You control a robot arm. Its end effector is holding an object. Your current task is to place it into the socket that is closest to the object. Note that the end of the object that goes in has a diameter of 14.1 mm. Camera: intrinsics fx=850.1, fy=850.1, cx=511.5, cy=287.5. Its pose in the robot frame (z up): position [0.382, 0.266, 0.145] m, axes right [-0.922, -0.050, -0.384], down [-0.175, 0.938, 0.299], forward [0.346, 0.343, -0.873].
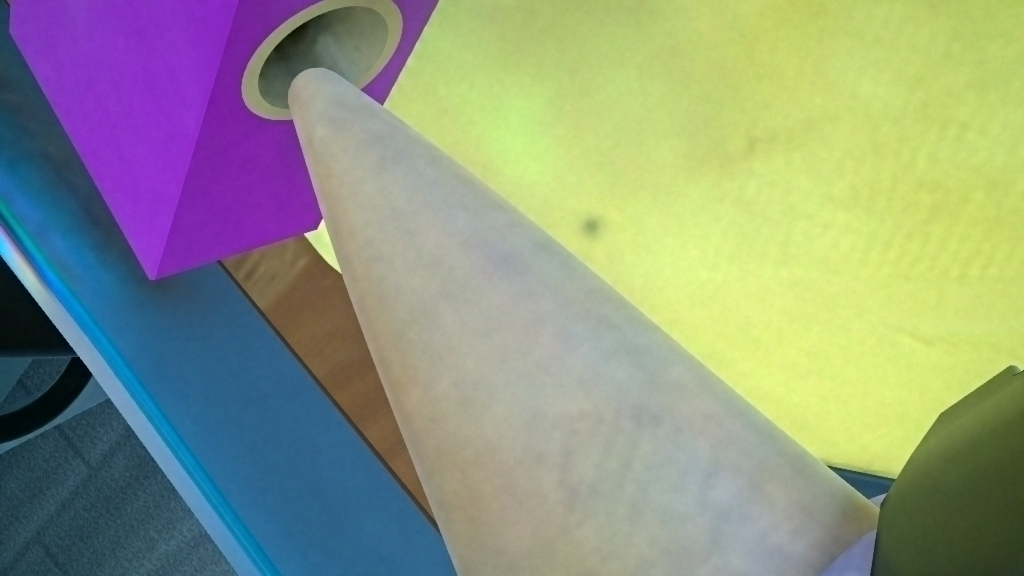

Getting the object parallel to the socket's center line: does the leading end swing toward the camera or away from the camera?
toward

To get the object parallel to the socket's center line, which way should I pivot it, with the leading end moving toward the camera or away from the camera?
toward

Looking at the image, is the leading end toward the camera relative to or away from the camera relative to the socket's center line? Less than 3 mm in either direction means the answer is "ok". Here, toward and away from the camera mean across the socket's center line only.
toward

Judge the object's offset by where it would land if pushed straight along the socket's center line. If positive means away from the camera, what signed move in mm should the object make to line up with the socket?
+8.9 mm

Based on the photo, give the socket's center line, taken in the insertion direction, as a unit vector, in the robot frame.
[0.72, -0.66, -0.21]

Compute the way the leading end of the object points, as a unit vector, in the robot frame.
[0.76, -0.58, -0.31]

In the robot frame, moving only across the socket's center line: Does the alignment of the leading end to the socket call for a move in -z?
yes
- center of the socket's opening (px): (325, 60)
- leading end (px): (305, 78)
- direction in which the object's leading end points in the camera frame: [-0.55, -0.76, 0.33]
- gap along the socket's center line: 5.8 mm
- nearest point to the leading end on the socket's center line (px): (354, 104)
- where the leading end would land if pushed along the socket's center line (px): (273, 29)
